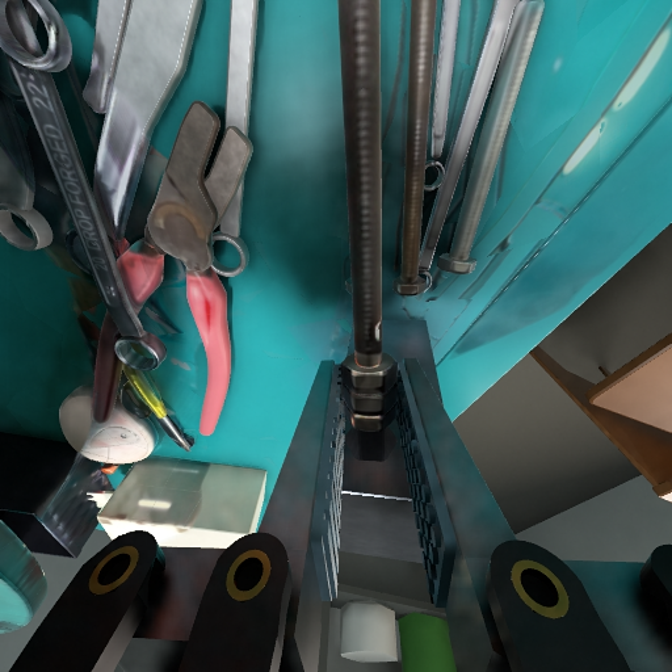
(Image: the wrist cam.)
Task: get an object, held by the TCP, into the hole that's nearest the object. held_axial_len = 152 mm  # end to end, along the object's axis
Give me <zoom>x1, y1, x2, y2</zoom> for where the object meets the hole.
<zoom>240, 200, 580, 540</zoom>
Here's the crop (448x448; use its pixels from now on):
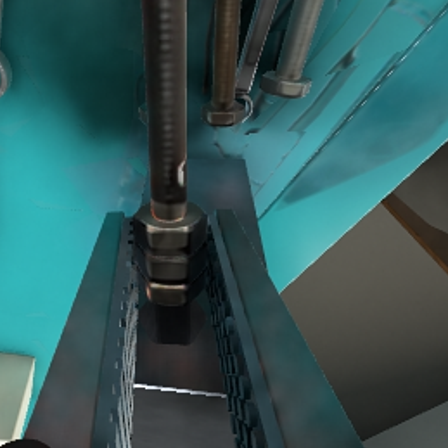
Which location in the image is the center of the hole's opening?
(171, 315)
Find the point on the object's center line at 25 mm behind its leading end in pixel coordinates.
(169, 205)
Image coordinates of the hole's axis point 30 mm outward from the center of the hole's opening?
(170, 242)
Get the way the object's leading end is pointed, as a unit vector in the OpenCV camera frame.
[0.07, 0.91, 0.40]
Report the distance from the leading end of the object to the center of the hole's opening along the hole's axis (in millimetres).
14
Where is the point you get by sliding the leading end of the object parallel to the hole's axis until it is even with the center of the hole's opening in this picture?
(172, 315)
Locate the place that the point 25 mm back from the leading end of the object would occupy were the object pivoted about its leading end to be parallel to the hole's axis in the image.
(169, 216)
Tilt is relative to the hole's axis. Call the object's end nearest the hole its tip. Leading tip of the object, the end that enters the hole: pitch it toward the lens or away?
Away
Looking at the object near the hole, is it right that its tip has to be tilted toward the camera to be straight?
No
